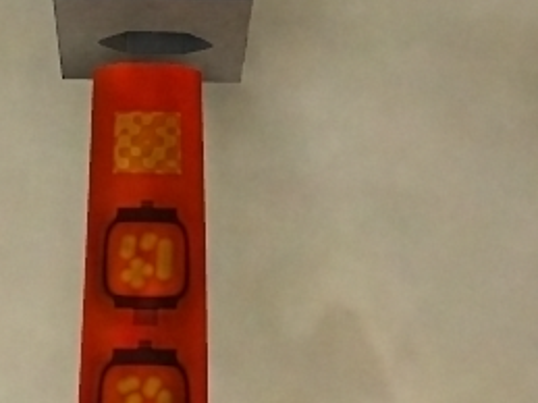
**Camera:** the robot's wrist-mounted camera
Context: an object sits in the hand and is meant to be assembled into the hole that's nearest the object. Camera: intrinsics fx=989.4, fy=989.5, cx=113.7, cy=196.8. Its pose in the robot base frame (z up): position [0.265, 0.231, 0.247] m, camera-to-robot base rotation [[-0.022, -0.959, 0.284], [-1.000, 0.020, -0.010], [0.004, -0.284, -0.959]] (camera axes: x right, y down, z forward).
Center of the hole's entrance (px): (155,42)
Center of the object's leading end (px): (147,68)
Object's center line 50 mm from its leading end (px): (144,297)
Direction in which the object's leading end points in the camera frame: [0.03, -0.89, 0.45]
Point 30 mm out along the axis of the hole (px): (152,165)
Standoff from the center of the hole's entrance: 7.0 mm
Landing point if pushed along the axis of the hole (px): (148,41)
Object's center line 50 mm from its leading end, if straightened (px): (140,291)
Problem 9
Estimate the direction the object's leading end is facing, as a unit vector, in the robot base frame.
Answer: [0.98, -0.05, -0.18]
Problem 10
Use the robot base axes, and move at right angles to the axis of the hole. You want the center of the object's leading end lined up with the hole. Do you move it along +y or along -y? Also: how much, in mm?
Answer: -y, 1.6 mm
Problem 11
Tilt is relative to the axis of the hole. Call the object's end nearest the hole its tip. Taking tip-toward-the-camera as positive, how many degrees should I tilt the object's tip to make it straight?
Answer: -3 degrees
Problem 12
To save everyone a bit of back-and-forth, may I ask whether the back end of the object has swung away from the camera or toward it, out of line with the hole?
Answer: Away
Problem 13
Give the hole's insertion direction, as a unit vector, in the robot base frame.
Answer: [0.97, -0.06, -0.23]
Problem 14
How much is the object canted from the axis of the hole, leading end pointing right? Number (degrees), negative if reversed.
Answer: -1
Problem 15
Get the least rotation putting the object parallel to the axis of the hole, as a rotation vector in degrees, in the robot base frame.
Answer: [0, 3, -1]
